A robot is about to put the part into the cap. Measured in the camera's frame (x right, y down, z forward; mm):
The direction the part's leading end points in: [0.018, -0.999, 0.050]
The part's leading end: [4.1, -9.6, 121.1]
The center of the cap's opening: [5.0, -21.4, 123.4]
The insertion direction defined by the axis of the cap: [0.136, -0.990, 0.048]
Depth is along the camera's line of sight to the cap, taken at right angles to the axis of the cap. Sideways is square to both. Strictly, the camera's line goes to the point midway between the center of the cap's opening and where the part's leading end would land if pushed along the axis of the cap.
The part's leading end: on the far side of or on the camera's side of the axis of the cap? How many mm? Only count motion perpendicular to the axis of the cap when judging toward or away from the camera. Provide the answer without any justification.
1.7 mm to the camera's side
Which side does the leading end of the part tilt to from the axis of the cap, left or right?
Left
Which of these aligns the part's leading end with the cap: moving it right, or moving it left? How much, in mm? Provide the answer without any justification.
0.7 mm left
